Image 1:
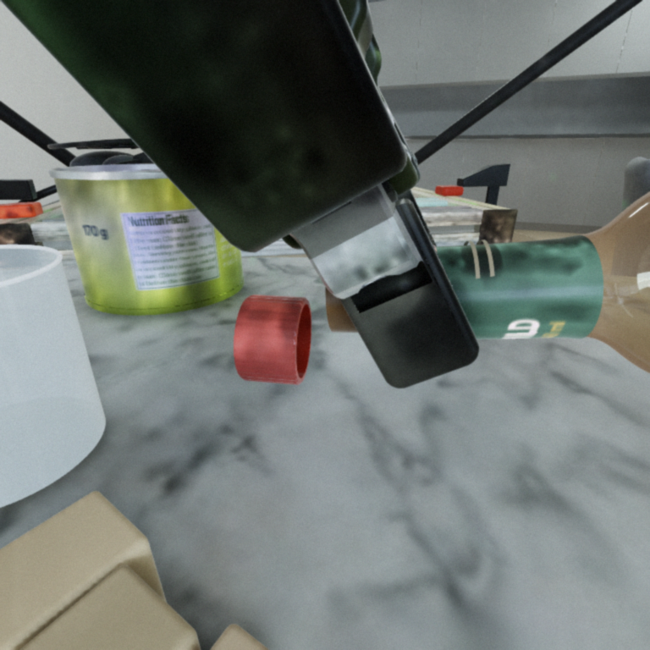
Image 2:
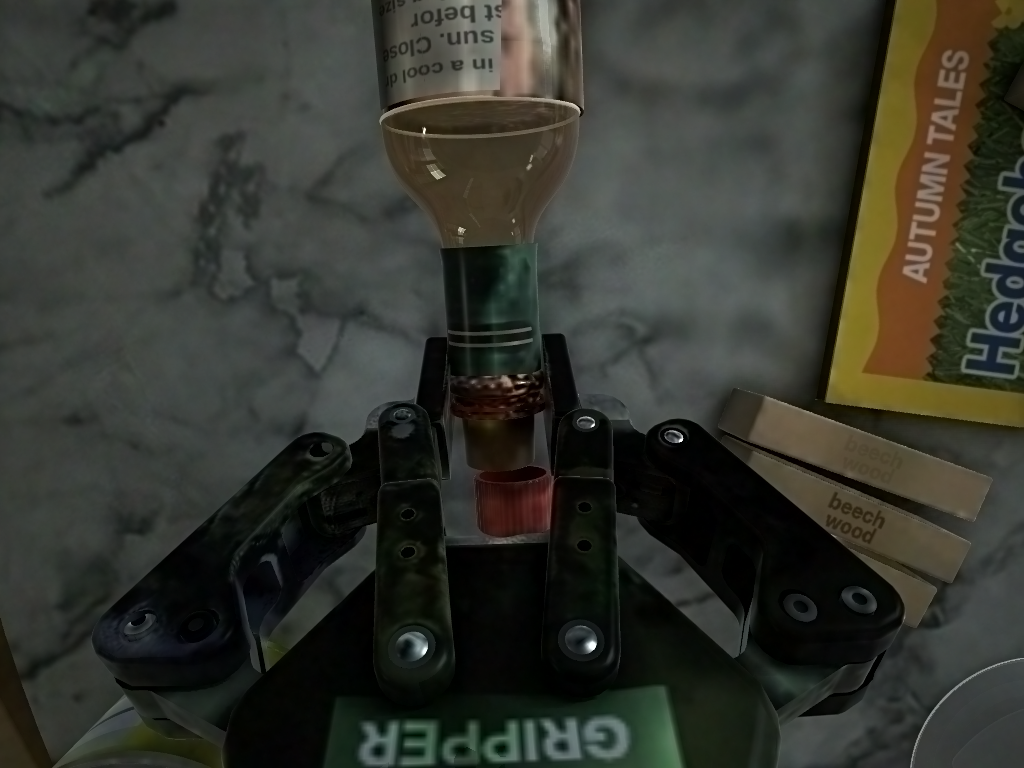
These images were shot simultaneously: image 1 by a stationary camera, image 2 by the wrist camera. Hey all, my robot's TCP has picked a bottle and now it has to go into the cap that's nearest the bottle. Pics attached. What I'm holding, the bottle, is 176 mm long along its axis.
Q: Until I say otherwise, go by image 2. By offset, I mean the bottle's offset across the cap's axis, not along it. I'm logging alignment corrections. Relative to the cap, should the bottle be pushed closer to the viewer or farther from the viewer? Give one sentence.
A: It should be pushed farther from the viewer.
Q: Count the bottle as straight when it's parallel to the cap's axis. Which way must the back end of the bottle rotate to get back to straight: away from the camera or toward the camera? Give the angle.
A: Away from the camera, 6°
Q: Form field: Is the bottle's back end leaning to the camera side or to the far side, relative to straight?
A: The back end leans 6° to the camera side.
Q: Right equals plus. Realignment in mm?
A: 3 mm
